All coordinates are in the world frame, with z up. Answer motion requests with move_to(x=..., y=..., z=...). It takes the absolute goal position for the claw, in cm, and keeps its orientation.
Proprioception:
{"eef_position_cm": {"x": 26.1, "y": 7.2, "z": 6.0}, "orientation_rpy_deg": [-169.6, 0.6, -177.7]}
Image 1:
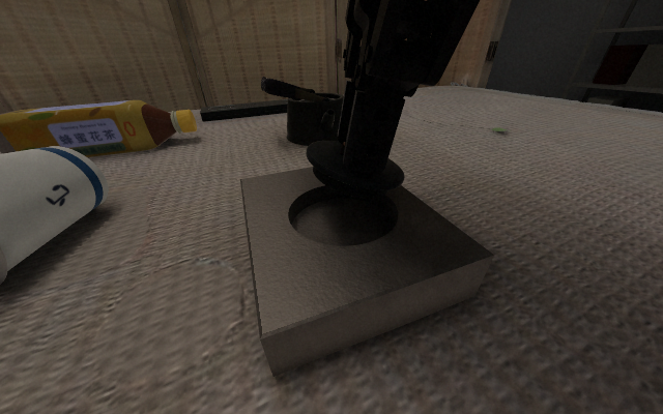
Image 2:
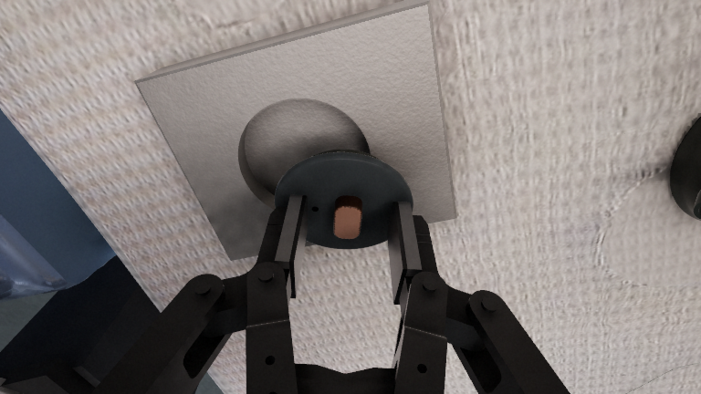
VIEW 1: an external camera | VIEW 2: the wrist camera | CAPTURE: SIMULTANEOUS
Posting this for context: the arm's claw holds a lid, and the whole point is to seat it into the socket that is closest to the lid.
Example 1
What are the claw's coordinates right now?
{"x": 26.1, "y": 7.2, "z": 6.0}
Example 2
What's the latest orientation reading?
[-169.6, 0.6, -177.7]
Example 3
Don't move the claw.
move_to(x=26.1, y=7.2, z=6.0)
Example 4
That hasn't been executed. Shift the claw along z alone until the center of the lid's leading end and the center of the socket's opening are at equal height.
move_to(x=26.1, y=7.2, z=5.0)
